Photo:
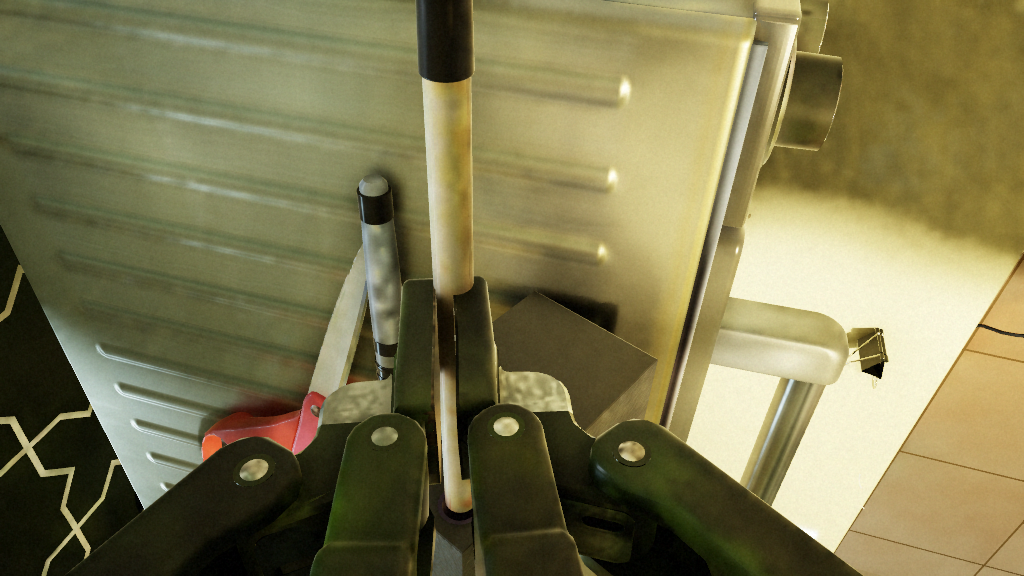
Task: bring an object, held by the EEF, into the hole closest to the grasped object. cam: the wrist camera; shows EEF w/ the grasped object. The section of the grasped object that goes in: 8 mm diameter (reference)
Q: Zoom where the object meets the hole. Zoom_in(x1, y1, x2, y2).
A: zoom_in(400, 450, 500, 550)
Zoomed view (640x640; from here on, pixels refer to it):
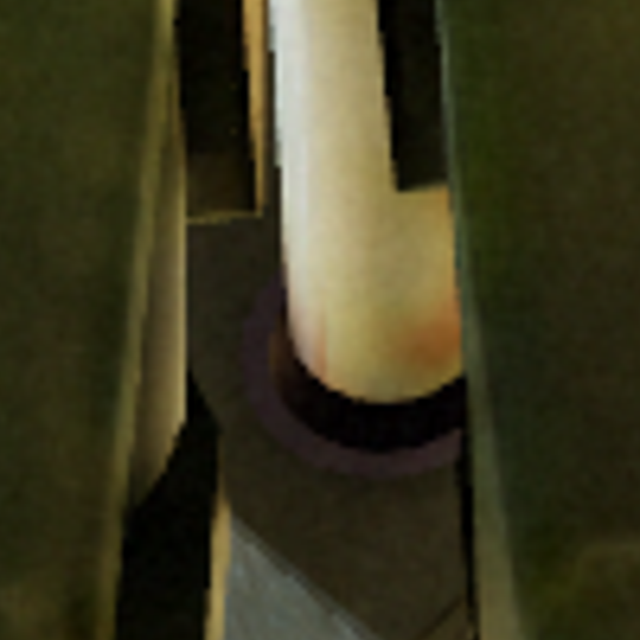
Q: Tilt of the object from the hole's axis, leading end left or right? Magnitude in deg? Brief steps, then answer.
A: Leading end at (388, 322)
10 mm back along its center line: (383, 165)
If it were straight, that would be at (386, 172)
The difference has a component of 2.8 px left
At about 25.67 px/mm, that's 2.8 / 25.67 = 0.1 mm
Its tail end leans asin(0.1 / 10) = 1° that way, so its leading end points right
So: Right, 1°
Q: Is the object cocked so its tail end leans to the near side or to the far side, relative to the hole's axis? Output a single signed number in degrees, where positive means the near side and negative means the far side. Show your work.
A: If it were straight, the object would be seen about 34° from end-on
It's seen about 36° from end-on
Its tail end leans 36 - 34 = 2° to the far side, so its leading end points to the near side
So: -2
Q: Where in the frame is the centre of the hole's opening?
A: (385, 349)
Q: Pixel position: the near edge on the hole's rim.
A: (386, 452)
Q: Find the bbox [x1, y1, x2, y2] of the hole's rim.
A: [269, 251, 500, 451]
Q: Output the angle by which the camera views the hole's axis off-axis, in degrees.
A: 34°
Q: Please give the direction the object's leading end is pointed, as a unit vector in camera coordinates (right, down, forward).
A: [-0.02, 0.79, 0.61]
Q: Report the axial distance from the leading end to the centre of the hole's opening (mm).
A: 2.4 mm
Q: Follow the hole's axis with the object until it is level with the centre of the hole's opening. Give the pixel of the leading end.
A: (389, 356)
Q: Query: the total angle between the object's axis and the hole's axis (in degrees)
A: 2°
